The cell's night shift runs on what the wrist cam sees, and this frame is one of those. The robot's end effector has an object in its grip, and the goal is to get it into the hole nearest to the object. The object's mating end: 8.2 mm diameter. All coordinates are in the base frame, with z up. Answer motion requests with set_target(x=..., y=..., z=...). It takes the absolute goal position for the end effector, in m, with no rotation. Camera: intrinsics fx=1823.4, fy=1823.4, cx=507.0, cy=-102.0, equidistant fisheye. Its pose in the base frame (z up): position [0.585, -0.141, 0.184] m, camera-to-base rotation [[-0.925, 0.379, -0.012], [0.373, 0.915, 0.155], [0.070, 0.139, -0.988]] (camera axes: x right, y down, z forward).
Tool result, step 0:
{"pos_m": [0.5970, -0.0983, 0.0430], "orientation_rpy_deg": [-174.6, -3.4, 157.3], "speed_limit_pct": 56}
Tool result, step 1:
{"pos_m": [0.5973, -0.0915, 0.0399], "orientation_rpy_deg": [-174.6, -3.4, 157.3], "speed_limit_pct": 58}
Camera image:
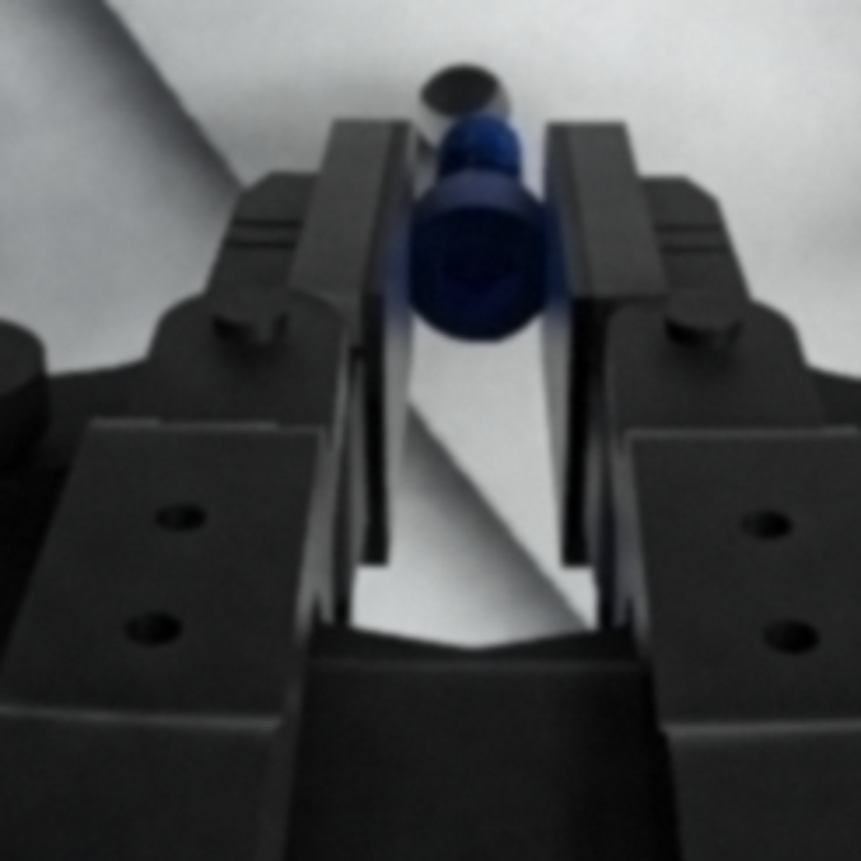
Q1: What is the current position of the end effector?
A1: [0.5973, -0.0915, 0.0399]

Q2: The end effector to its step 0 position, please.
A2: set_target(x=0.5970, y=-0.0983, z=0.0430)

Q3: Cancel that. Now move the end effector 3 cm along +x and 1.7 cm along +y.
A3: set_target(x=0.6273, y=-0.0745, z=0.0399)

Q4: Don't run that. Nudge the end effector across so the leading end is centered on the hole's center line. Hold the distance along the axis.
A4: set_target(x=0.5973, y=-0.0954, z=0.0399)
